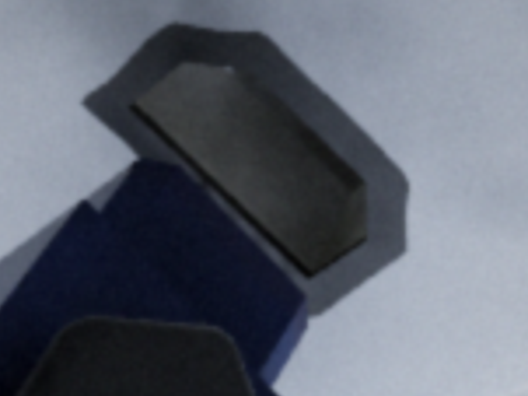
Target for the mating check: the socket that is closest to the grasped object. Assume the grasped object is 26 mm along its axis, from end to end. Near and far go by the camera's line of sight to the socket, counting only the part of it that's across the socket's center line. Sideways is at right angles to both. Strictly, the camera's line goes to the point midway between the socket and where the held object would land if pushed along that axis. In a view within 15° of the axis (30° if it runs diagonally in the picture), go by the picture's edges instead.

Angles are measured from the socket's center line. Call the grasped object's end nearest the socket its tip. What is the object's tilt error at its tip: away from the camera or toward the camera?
The tip is off by 4° toward the camera.
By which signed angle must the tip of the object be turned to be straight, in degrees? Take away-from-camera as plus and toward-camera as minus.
+4°
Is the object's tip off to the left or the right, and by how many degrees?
The right, 4°
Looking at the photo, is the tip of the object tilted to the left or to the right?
To the right.
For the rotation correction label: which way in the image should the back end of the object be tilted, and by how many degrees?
Right, 4°
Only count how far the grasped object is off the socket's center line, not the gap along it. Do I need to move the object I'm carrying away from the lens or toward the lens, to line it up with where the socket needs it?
I need to move it toward the lens.
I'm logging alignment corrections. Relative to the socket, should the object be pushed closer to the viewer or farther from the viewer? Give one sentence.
It should be pushed closer to the viewer.
